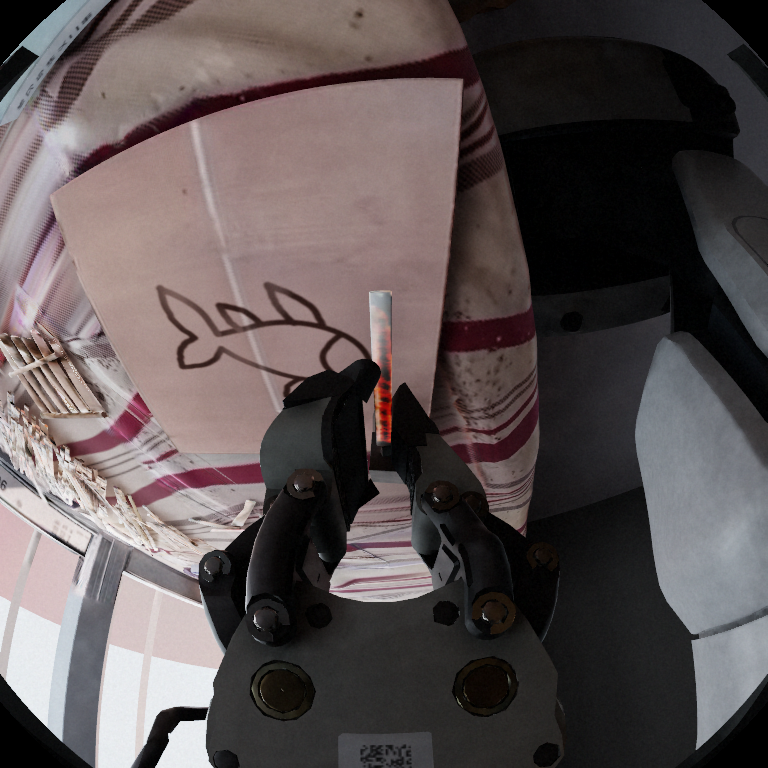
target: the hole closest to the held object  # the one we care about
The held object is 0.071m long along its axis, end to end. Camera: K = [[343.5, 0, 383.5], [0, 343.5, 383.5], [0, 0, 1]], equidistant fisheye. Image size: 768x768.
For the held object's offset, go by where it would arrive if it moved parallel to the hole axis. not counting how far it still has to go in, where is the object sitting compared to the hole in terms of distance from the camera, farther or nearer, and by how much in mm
farther, 2 mm

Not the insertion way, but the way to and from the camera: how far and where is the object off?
2 mm too far from the camera

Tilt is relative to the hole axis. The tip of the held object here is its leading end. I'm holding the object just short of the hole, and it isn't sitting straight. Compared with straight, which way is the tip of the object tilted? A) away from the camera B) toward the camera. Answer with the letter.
B

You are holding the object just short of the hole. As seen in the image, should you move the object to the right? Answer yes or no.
Yes

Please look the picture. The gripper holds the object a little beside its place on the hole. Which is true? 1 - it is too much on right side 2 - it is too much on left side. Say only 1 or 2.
2

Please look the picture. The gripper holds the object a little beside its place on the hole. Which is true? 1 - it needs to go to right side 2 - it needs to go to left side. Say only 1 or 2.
1
